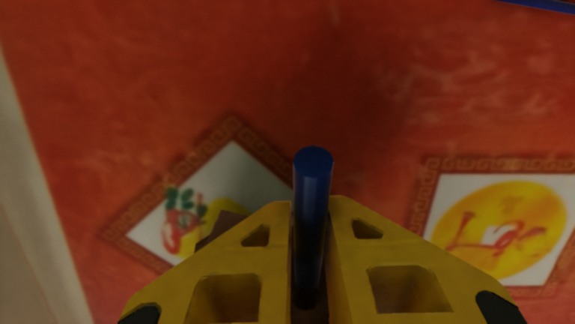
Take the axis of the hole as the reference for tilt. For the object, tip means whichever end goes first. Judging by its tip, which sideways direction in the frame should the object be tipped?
Left

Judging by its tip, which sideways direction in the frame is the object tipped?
Right

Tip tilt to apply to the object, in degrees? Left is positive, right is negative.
+2.5°

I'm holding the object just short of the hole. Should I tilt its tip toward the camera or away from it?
Toward the camera.

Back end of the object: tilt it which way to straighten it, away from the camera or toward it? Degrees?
Away from the camera, 6.6°

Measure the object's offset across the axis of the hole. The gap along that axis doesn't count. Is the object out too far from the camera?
Yes

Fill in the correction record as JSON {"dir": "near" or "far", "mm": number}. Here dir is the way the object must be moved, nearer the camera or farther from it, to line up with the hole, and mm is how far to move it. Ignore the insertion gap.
{"dir": "near", "mm": 3.6}

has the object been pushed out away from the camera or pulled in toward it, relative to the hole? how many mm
pushed out away from the camera, 3.6 mm
